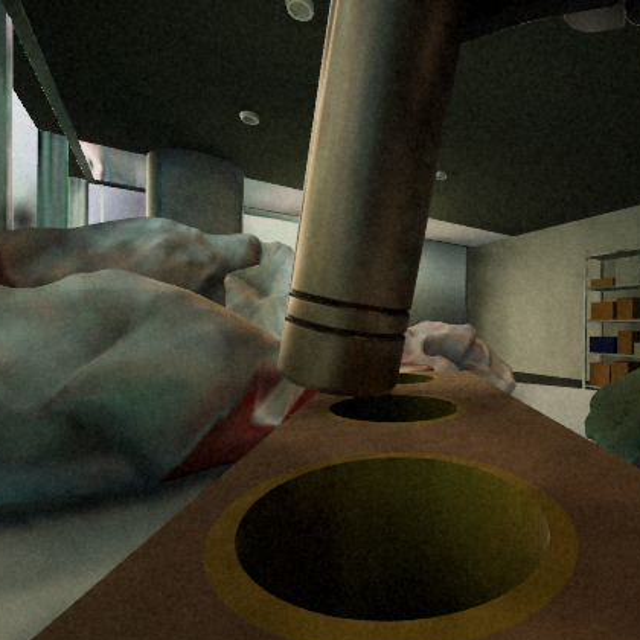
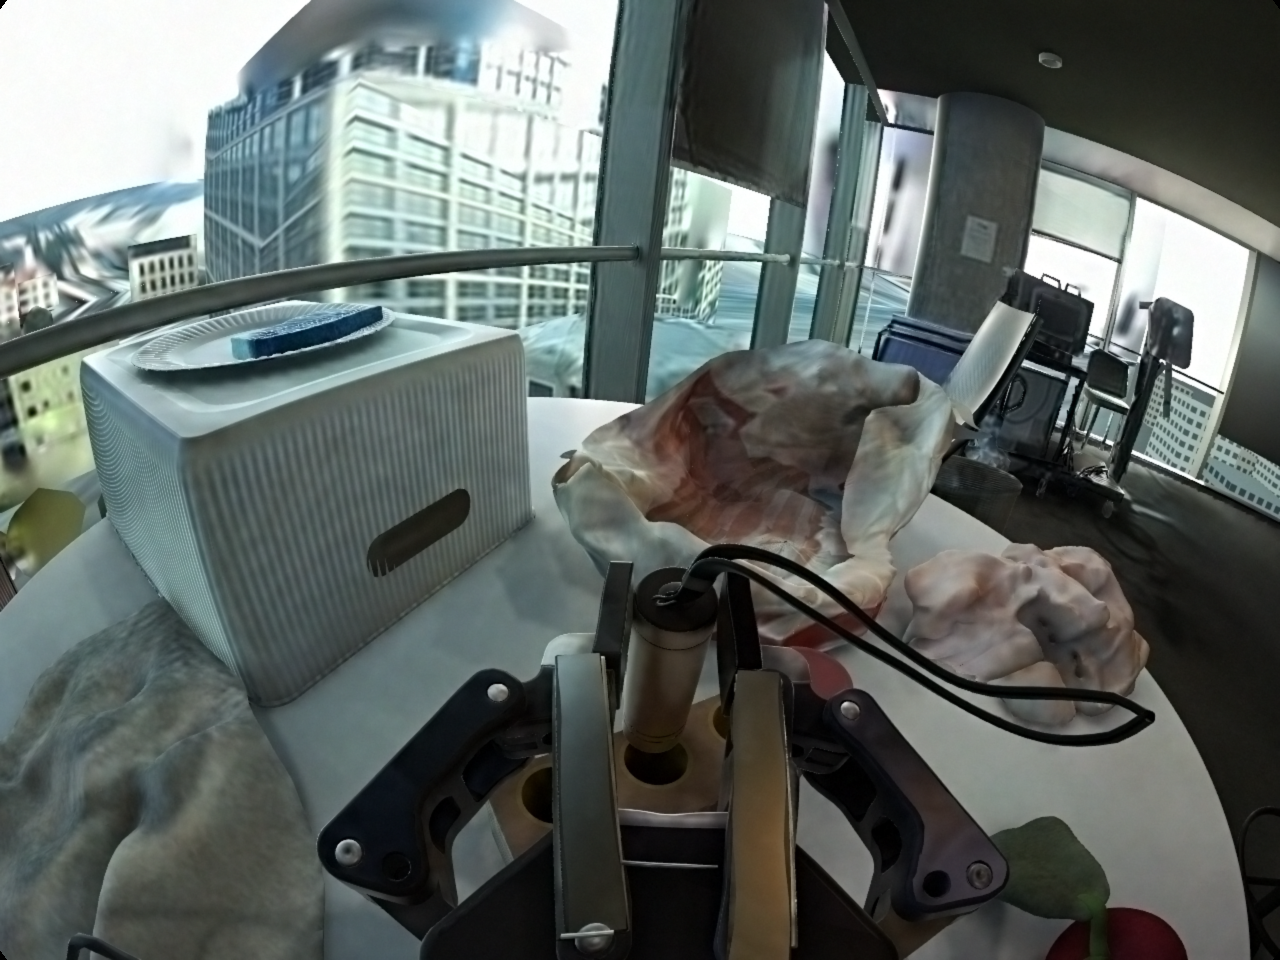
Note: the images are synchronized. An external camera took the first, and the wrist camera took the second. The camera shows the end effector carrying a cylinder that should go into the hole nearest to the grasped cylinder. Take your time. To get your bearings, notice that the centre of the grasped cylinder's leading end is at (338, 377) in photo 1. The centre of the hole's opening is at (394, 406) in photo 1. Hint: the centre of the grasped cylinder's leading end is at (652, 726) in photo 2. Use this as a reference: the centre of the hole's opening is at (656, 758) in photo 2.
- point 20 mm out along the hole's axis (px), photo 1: (395, 310)
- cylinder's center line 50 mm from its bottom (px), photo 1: (378, 139)
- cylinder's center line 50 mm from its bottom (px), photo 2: (664, 665)
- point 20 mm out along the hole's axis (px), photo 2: (662, 730)
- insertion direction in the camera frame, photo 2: [-0.10, 0.89, 0.45]
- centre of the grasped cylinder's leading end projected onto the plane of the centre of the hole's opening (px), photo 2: (651, 734)
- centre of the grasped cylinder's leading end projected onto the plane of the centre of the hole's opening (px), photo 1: (338, 402)
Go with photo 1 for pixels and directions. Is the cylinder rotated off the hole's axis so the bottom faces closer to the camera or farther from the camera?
farther
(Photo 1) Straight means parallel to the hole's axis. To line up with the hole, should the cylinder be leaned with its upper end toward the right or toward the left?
Its upper end should be leaned toward the left.
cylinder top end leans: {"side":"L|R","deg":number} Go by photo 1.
{"side":"R","deg":9}
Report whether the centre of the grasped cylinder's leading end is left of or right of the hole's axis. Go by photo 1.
left
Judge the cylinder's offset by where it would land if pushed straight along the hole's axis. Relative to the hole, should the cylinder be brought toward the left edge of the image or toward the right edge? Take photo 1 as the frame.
It should be brought toward the right edge.
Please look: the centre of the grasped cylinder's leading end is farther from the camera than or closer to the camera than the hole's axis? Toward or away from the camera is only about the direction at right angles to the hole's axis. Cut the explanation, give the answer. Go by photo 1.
farther
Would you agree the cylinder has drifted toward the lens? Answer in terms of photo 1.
No
